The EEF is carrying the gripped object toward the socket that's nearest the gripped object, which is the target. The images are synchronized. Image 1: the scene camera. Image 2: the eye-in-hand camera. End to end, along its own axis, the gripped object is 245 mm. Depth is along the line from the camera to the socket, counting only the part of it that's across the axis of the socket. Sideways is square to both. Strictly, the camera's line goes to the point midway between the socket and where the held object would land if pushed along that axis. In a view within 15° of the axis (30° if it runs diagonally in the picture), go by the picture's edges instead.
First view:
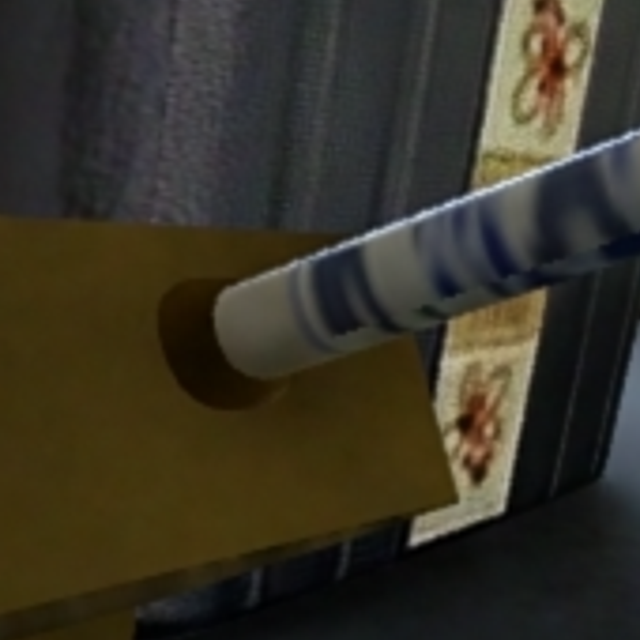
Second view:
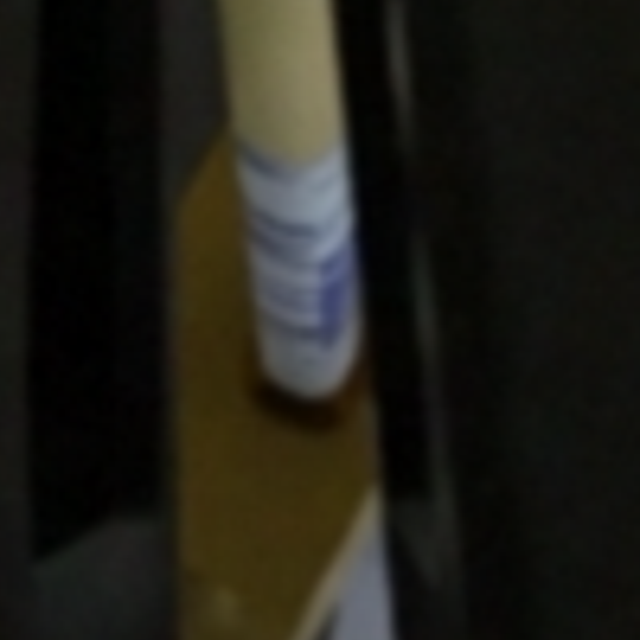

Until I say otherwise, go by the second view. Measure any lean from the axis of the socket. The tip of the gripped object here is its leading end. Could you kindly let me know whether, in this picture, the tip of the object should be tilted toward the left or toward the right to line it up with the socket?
The tip should be tilted toward the left.
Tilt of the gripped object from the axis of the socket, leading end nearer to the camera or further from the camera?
further
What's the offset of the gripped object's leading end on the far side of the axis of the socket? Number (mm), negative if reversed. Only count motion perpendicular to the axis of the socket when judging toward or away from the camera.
+0.2
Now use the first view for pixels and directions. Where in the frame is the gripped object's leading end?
[250, 334]
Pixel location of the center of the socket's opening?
[228, 343]
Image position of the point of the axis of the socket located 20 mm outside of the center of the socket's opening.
[431, 246]
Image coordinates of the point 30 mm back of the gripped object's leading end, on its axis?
[626, 200]
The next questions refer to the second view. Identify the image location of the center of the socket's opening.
[307, 363]
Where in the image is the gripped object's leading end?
[308, 350]
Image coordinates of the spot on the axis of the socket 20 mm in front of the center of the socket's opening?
[328, 285]
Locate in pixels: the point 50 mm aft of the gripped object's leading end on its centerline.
[297, 188]
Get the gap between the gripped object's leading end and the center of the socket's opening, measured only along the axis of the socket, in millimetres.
2.6 mm
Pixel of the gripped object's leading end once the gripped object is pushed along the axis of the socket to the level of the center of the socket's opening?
[306, 359]
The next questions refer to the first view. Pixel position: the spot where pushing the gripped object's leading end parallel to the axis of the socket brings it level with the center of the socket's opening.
[226, 346]
